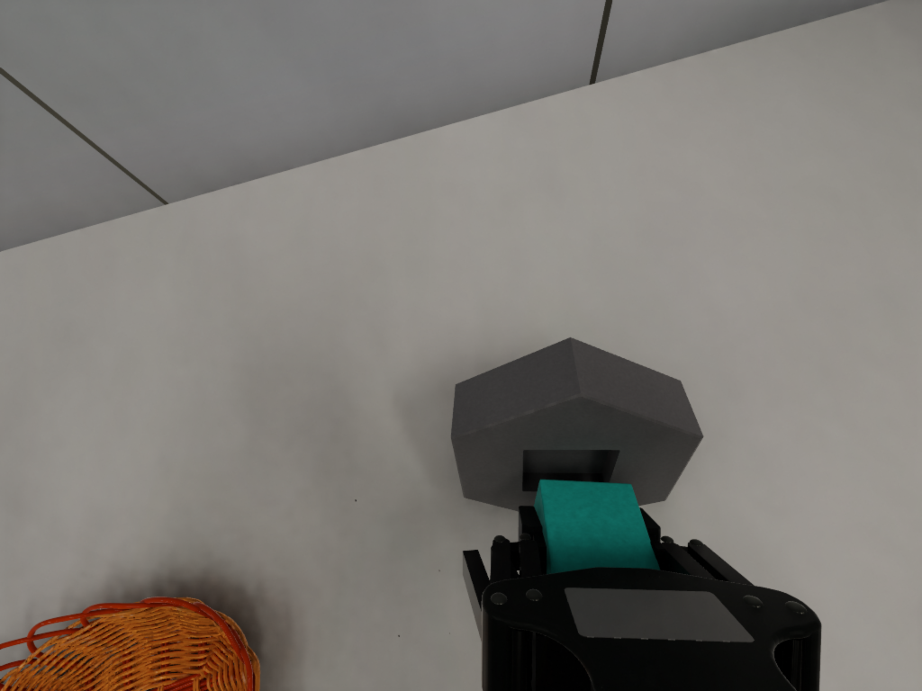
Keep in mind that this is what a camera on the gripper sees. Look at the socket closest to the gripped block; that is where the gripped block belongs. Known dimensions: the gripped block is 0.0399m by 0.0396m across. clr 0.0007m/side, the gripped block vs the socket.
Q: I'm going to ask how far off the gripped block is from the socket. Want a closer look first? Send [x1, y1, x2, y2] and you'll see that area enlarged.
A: [440, 390, 650, 600]
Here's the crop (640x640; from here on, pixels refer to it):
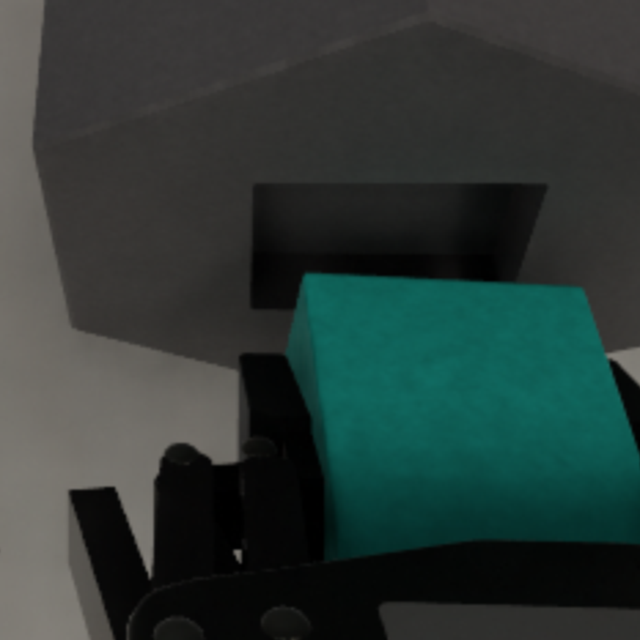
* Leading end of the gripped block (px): [416, 354]
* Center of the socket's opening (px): [386, 252]
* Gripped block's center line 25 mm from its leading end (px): [450, 522]
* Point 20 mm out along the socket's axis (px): [404, 381]
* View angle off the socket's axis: 63°
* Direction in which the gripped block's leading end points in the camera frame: [0.04, -0.60, 0.80]
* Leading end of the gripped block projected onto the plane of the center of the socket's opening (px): [405, 278]
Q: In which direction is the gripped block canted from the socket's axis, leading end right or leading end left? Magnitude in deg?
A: Left, 3°
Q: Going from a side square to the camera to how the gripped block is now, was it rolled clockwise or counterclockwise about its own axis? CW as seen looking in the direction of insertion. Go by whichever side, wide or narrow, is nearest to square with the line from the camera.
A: Clockwise
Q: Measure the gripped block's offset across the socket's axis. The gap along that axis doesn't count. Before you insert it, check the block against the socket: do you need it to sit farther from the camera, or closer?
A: Closer
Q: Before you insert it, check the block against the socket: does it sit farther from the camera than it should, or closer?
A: Farther
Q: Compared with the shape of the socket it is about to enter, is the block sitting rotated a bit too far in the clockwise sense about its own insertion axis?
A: Yes
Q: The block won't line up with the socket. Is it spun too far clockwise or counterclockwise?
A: It's spun 6° too far clockwise.
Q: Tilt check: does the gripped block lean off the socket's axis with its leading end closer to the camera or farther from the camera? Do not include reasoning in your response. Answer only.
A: Farther
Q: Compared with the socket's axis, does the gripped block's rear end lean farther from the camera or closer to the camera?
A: Closer
